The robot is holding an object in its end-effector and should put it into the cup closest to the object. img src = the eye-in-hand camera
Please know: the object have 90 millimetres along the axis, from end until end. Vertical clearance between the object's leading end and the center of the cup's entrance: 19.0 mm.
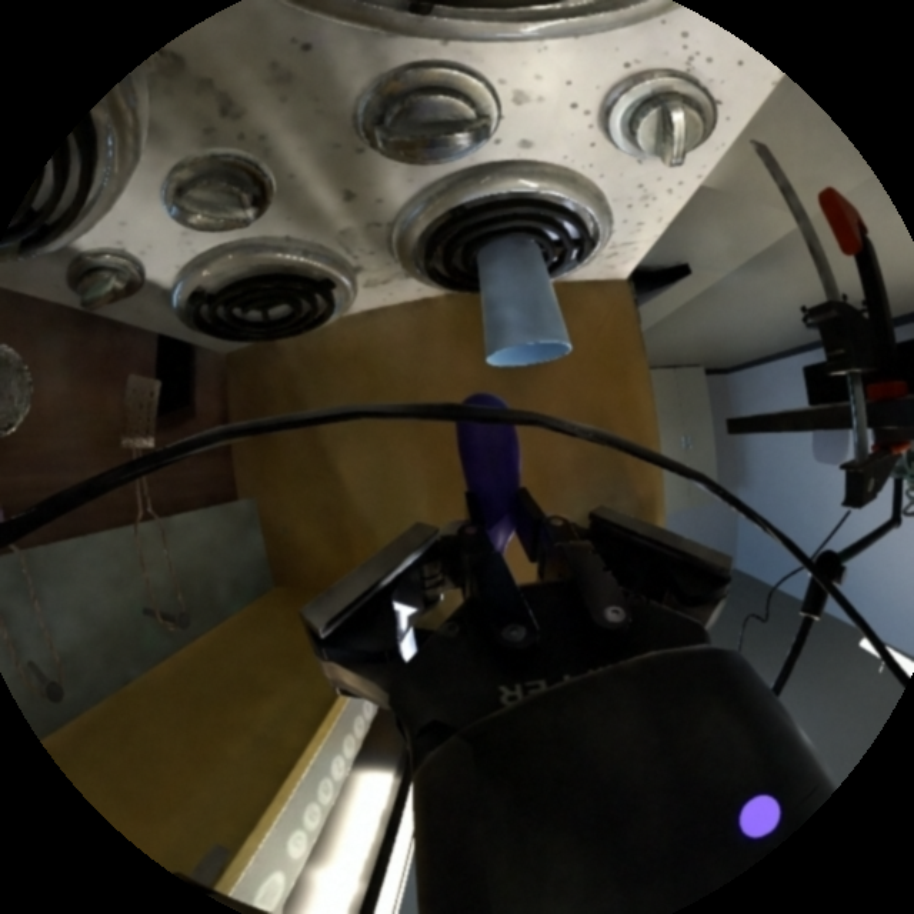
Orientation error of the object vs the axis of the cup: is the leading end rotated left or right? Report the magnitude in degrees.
Left, 2°
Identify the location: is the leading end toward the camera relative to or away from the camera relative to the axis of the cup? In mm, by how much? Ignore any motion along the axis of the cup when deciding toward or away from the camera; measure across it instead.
Hard to tell from this view: probably between 10.0 mm toward and 4.0 mm away. A closer look or another angle would help.
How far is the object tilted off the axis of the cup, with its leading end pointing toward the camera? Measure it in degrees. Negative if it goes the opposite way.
-14
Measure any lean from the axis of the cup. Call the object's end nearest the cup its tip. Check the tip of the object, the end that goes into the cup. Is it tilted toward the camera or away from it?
Away from it
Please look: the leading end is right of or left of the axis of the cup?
Left
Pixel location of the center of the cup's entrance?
(529, 355)
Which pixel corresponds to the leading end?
(479, 394)
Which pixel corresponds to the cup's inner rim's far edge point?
(527, 364)
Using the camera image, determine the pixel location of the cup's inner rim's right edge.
(570, 350)
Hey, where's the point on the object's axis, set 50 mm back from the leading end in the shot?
(493, 486)
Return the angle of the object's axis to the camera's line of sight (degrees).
67°
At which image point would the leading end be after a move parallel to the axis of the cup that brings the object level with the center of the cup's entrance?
(474, 360)
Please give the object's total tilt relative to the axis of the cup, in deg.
14°
